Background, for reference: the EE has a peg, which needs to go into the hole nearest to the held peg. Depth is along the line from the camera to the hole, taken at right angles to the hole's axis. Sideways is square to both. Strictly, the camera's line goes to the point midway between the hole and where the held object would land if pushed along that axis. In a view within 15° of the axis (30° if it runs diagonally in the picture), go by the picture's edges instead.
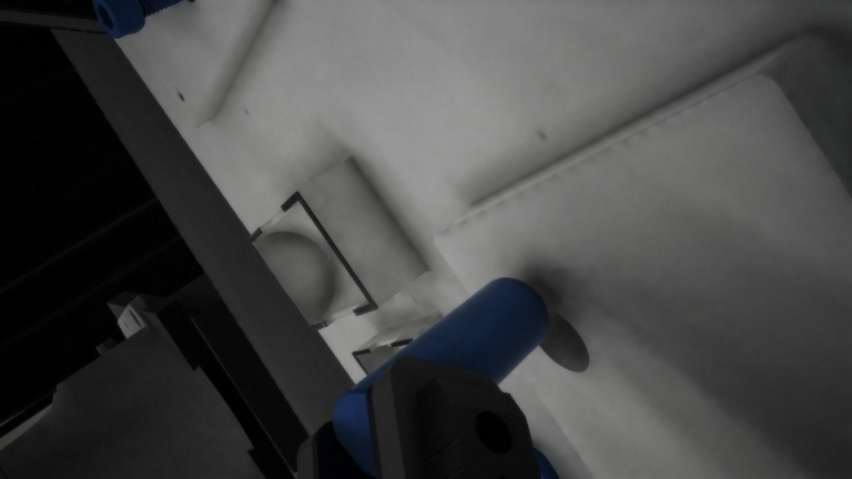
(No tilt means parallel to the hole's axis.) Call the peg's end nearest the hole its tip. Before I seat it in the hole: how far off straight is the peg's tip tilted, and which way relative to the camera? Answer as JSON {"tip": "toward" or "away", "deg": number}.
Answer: {"tip": "away", "deg": 27}

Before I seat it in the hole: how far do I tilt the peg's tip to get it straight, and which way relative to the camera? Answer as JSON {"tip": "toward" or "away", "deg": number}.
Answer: {"tip": "toward", "deg": 27}

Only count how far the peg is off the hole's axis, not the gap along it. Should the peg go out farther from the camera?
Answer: Yes

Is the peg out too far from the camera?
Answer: No

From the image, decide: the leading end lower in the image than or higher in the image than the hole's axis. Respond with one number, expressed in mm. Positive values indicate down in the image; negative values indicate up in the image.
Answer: -10

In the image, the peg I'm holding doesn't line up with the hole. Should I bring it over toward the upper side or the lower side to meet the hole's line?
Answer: lower

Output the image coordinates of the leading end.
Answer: (513, 313)

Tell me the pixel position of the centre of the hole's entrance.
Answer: (557, 339)

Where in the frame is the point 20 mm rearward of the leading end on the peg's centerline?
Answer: (466, 354)

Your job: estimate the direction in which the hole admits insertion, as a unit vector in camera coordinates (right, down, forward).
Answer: [0.73, -0.53, 0.43]

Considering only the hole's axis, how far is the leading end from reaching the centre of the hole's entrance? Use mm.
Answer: 7 mm

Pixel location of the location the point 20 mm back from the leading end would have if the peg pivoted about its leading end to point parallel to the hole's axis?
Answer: (443, 372)

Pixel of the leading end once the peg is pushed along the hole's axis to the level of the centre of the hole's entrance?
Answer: (537, 293)
